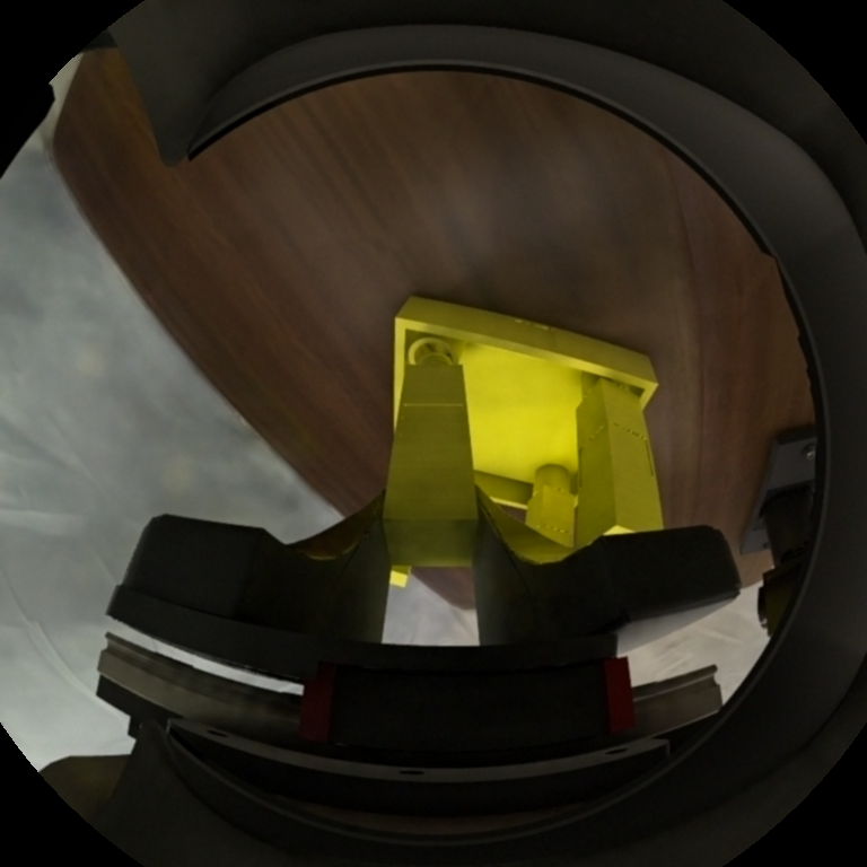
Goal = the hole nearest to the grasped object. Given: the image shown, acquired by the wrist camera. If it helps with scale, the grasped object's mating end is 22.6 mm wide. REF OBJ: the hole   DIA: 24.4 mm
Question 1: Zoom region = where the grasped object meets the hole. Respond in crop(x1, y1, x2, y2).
crop(320, 320, 510, 510)
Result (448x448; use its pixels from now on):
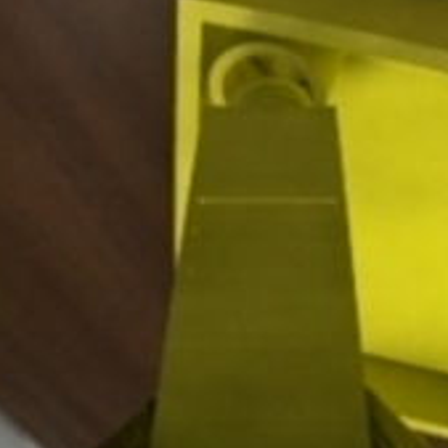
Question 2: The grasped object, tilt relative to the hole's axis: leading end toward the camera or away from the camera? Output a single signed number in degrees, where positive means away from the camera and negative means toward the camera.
12
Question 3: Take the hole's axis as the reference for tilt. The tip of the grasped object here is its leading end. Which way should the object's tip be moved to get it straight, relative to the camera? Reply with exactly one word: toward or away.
toward
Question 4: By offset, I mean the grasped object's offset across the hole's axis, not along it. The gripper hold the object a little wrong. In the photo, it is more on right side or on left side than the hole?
Right side
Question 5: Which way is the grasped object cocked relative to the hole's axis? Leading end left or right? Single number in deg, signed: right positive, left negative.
-10
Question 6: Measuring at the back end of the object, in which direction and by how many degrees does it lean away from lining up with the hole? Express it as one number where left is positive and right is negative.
-10°
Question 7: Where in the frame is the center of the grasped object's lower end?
(271, 109)
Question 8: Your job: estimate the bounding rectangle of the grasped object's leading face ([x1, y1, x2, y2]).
[231, 73, 311, 143]
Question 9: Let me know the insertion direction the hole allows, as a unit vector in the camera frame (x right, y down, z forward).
[0.25, -0.71, 0.65]
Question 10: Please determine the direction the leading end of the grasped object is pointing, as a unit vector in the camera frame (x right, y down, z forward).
[0.01, -0.63, 0.77]
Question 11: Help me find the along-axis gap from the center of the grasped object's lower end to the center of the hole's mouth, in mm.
5.6 mm
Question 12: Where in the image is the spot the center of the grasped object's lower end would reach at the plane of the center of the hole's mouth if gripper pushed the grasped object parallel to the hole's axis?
(276, 96)
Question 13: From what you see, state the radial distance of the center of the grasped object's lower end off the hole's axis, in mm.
2.6 mm
